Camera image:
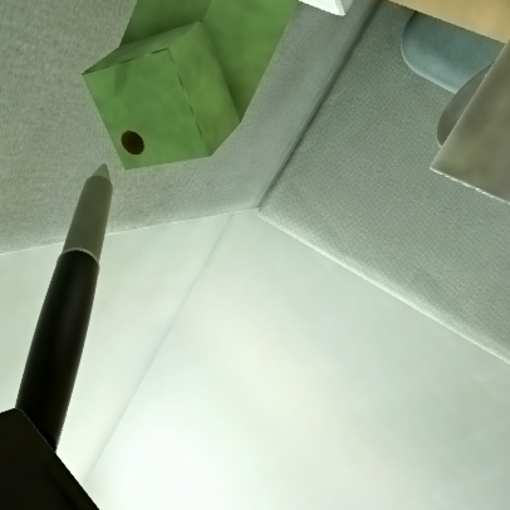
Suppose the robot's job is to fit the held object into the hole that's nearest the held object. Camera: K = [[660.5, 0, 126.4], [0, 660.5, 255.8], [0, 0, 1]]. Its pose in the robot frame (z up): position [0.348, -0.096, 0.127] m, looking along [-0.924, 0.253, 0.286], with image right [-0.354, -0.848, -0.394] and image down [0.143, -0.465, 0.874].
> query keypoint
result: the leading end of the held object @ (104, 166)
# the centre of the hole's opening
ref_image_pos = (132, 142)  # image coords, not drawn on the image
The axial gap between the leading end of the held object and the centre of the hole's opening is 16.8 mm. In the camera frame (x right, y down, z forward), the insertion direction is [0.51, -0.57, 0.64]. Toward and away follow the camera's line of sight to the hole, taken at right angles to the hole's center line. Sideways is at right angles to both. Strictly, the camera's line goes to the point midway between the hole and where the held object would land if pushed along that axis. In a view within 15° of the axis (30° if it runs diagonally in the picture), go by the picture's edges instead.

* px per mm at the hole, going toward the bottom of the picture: 2.6
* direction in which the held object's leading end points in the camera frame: [0.08, -0.53, 0.84]
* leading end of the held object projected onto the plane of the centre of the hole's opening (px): (127, 144)
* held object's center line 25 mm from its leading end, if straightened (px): (65, 201)

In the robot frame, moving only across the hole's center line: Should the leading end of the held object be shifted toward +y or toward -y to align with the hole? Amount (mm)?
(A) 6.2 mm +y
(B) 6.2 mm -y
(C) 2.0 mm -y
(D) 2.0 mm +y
C

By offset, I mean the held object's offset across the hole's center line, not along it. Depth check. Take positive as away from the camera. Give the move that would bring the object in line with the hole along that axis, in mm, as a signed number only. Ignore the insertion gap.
-2.7

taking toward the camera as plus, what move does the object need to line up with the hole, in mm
+2.7 mm

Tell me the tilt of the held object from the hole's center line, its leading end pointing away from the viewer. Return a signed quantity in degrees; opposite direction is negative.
24

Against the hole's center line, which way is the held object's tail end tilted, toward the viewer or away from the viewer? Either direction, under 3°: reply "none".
toward

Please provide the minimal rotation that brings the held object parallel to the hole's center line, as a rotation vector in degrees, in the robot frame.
[-12, -14, 20]

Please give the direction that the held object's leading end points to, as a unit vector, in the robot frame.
[-0.88, 0.39, -0.26]
